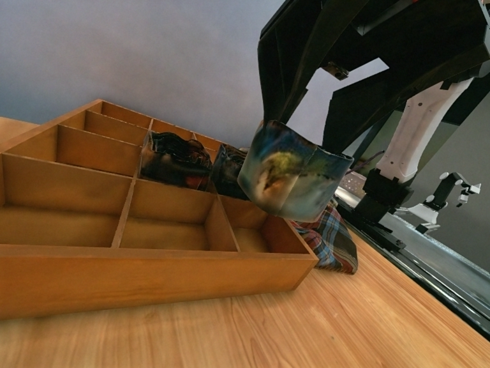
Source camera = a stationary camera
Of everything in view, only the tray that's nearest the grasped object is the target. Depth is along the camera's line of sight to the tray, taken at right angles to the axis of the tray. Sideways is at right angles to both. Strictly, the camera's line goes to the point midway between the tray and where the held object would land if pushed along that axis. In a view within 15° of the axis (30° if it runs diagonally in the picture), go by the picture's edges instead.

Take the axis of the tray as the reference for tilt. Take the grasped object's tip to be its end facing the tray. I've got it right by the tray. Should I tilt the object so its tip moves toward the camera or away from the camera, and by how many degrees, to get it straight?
Tip away from the camera, 2°

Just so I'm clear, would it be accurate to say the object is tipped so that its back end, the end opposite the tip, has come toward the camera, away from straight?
No

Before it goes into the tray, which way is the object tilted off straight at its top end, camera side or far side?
Far side

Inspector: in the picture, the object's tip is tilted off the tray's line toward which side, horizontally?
Right

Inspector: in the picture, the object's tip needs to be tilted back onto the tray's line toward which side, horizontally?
Left

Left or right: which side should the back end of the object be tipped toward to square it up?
Right
